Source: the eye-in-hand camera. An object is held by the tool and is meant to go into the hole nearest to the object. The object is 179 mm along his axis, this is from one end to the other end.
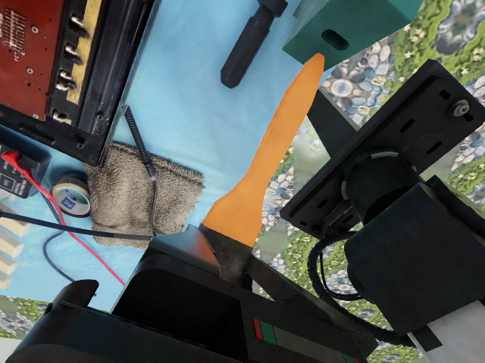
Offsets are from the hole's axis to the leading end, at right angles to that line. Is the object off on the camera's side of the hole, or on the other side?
the other side

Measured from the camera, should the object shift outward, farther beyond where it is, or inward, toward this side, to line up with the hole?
Inward

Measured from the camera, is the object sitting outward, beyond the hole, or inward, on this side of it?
Outward

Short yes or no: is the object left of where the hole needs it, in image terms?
Yes

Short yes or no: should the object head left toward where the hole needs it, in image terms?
No

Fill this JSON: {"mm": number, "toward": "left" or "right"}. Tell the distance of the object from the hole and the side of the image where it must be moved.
{"mm": 3.5, "toward": "right"}

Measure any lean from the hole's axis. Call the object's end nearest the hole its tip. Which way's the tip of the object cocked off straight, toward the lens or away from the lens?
Away

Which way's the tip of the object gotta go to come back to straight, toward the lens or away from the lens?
Toward
